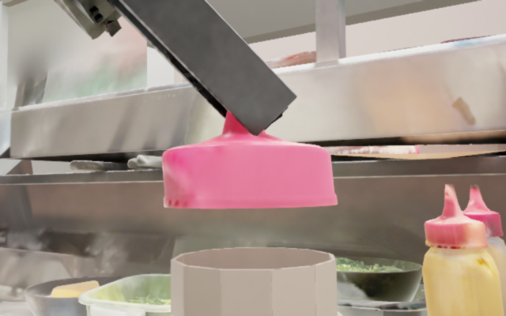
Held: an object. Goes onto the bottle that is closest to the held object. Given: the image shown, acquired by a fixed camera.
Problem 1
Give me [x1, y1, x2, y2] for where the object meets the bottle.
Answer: [100, 0, 400, 300]
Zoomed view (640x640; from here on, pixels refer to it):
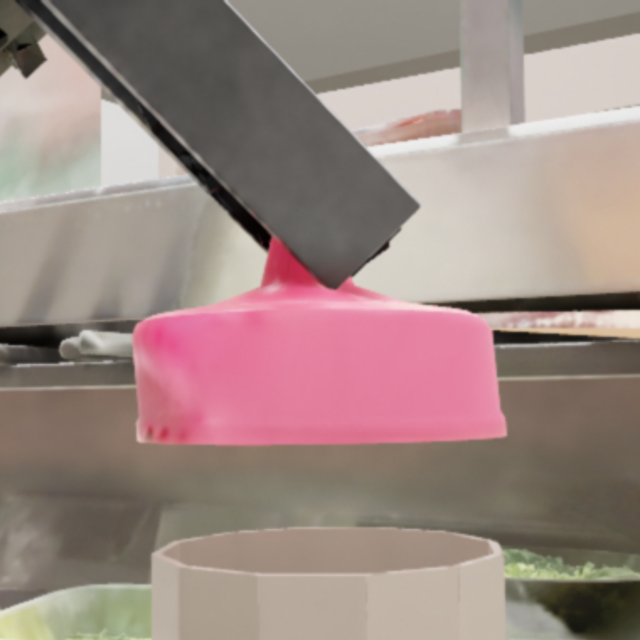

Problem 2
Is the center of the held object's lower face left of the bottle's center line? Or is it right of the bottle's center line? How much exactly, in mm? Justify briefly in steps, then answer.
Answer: Bottom at (322, 437), bottle at (328, 547)
Gap along the axis ≈ 16.8 mm
Pushed straight on, it lands at (323, 539)
Its miss has a component of 5.8 px left
Scale that way ≈ 6.18 px/mm
Offset = 5.8 / 6.18 = 0.9 mm
Answer: left, 0.9 mm

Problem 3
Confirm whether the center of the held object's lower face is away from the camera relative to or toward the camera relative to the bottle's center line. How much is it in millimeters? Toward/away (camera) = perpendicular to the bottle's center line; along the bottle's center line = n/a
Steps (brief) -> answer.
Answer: Bottom at (322, 437), bottle at (328, 547)
Gap along the axis ≈ 16.8 mm
Pushed straight on, it lands at (323, 539)
Its miss has a component of 8.2 px away from the camera
Scale that way ≈ 0.82 px/mm
Offset = 8.2 / 0.82 = 10.0 mm
Answer: away, 10.0 mm

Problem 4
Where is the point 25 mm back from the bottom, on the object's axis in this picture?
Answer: (319, 288)

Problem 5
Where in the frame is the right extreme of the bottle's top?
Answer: (502, 545)

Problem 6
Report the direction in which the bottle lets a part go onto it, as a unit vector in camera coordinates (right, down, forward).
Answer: [0.01, 1.00, -0.06]

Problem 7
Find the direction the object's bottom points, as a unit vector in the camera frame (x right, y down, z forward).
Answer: [0.02, 1.00, -0.06]

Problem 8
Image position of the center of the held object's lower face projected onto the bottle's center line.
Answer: (327, 439)
